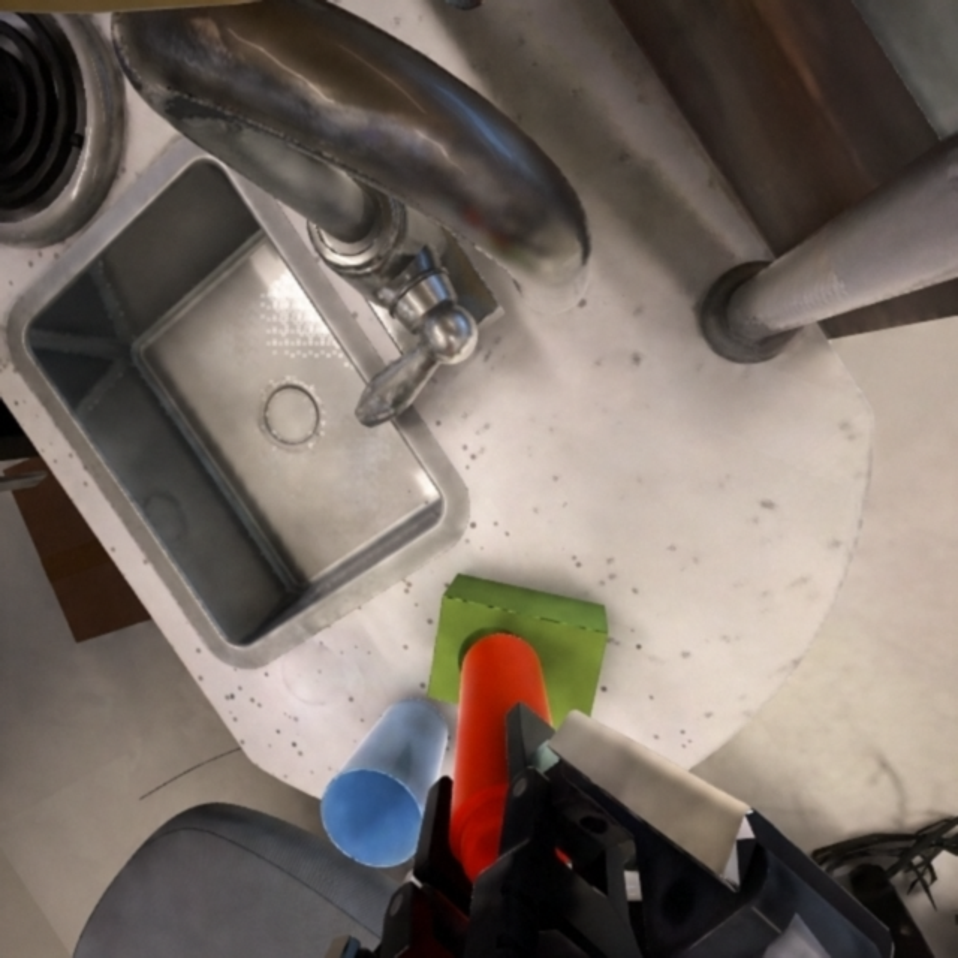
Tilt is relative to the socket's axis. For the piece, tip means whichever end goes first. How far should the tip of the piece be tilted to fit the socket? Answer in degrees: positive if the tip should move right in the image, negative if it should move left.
+10°
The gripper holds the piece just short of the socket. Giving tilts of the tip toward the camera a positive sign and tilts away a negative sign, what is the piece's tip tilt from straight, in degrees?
-4°
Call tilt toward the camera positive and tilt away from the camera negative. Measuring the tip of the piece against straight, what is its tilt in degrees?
-4°
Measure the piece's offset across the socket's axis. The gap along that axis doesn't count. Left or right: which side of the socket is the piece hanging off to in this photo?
right
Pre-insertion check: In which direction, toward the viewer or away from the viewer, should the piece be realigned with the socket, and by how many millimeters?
Away from the viewer, 7.1 mm
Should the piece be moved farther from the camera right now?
Yes
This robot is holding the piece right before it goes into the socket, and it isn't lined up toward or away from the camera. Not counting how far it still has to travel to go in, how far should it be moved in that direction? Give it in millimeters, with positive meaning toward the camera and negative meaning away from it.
-7.1 mm
